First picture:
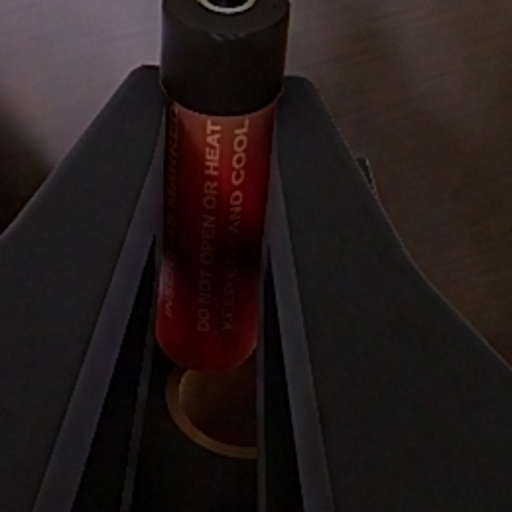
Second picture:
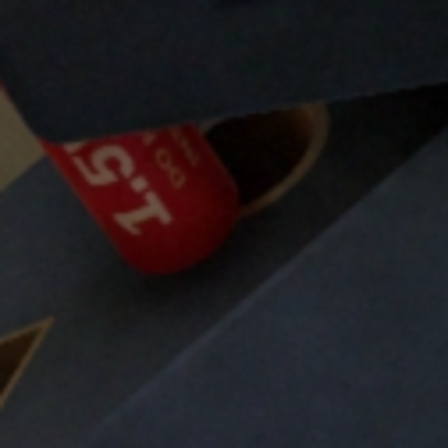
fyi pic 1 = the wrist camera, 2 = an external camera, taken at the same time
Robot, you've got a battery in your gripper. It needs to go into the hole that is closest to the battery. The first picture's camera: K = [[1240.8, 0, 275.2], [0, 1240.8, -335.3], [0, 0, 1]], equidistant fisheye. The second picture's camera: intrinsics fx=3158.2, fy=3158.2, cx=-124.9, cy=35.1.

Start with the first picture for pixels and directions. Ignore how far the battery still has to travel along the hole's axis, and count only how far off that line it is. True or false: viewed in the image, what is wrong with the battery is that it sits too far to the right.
False
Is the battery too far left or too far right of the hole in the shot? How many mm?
Left, 5 mm
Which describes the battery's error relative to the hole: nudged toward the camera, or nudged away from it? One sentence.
It's nudged away from the camera.
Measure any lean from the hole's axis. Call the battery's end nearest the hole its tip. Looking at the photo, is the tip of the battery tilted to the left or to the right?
To the right.
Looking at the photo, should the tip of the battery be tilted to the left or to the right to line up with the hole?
To the left.
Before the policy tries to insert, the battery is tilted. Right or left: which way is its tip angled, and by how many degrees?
Right, 6 degrees
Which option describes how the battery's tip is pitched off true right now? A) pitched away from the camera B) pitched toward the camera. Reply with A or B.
A
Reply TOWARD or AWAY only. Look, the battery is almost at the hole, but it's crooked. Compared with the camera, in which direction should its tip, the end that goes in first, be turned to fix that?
TOWARD
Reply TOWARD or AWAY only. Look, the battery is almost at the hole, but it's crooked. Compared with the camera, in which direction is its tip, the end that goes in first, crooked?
AWAY
